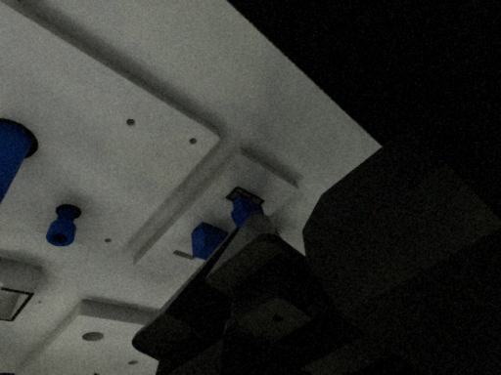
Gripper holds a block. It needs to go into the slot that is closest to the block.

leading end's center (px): (247,203)
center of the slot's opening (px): (245,199)
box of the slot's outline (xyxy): [228, 188, 262, 209]
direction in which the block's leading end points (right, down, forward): [-0.18, -0.68, 0.71]
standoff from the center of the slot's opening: 6 mm
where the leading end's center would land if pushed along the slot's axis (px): (245,196)
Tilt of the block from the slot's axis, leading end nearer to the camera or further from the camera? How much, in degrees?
nearer, 0.5°
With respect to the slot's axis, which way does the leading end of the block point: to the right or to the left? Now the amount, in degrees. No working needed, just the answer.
right, 0.9°
